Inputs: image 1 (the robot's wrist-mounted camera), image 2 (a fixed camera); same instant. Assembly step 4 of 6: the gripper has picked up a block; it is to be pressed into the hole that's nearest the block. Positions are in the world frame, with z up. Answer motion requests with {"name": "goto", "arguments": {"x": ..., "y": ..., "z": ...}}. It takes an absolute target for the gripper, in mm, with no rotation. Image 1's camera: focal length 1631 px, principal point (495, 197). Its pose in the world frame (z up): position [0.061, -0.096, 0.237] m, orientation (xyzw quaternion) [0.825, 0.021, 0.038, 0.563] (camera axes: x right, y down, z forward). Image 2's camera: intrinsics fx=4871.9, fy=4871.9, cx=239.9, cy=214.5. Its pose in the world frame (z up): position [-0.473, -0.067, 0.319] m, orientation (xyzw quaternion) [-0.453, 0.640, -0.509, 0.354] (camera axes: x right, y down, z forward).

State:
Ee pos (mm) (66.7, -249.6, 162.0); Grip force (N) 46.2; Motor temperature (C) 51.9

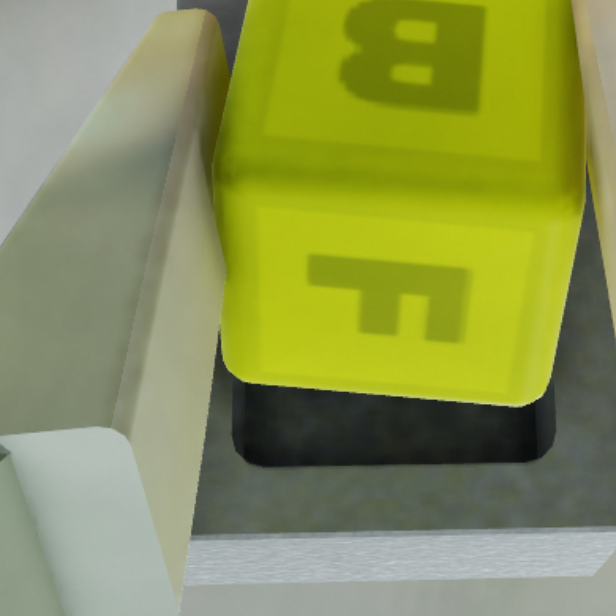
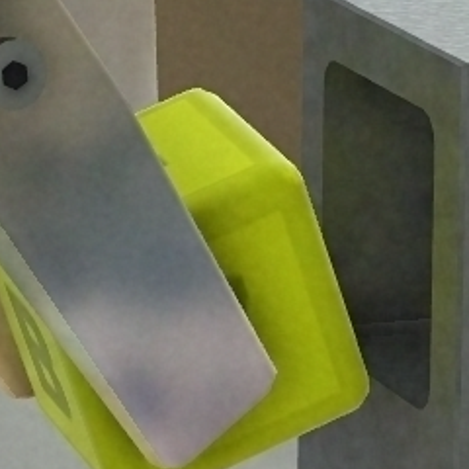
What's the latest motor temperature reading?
51.9 C
